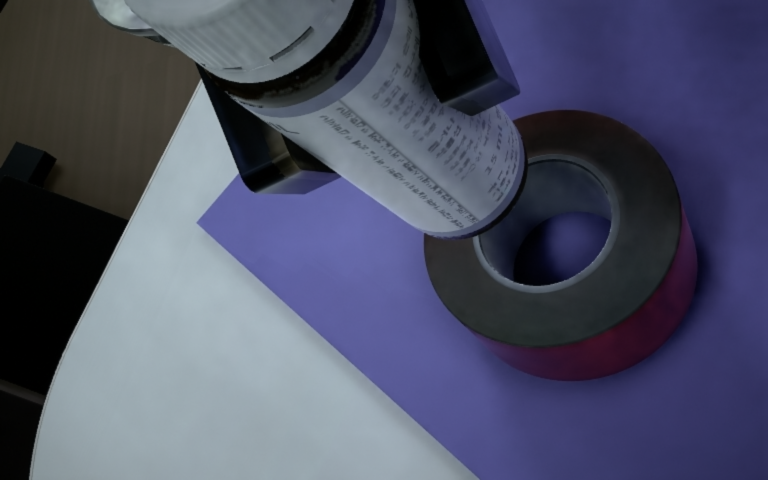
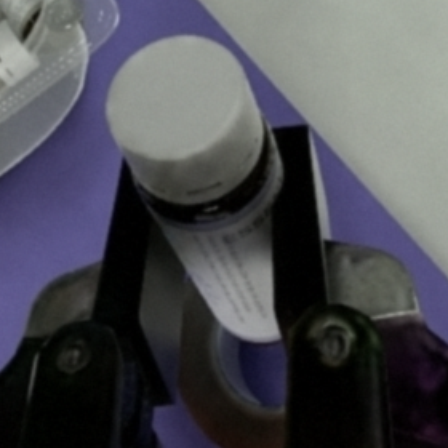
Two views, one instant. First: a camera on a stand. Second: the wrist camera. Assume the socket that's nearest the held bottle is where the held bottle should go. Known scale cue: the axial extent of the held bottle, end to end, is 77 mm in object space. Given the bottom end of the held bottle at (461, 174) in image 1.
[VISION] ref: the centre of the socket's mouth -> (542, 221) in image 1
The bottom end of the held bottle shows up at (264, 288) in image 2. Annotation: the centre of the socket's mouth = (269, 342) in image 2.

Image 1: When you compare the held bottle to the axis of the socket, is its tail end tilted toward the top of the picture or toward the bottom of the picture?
down
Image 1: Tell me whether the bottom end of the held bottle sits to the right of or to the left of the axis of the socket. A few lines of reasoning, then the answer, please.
Leading end at (461, 174), socket at (542, 221)
Gap along the axis ≈ 35.0 mm
Pushed straight in, it lands at (519, 254)
Its miss has a component of 25.4 px to the left
Scale that way ≈ 5.03 px/mm
Offset = 25.4 / 5.03 = 5.0 mm
Answer: left
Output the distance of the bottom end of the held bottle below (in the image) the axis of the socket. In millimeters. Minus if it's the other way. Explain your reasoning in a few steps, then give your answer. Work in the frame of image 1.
Leading end at (461, 174), socket at (542, 221)
Gap along the axis ≈ 35.0 mm
Pushed straight in, it lands at (519, 254)
Its miss has a component of 28.9 px toward the bottom of the picture
Scale that way ≈ 4.61 px/mm
Offset = 28.9 / 4.61 = 6.3 mm
Answer: 6.3
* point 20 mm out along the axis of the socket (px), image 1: (514, 175)
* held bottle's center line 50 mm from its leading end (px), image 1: (325, 43)
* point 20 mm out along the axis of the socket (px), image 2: (252, 328)
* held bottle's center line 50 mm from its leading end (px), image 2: (213, 179)
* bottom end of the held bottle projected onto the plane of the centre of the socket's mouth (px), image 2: (292, 318)
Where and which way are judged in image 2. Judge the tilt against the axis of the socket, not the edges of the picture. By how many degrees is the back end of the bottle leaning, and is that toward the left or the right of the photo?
2°, toward the right.
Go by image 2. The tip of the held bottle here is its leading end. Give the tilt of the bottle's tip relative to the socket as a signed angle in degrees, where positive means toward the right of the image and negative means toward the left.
-2°
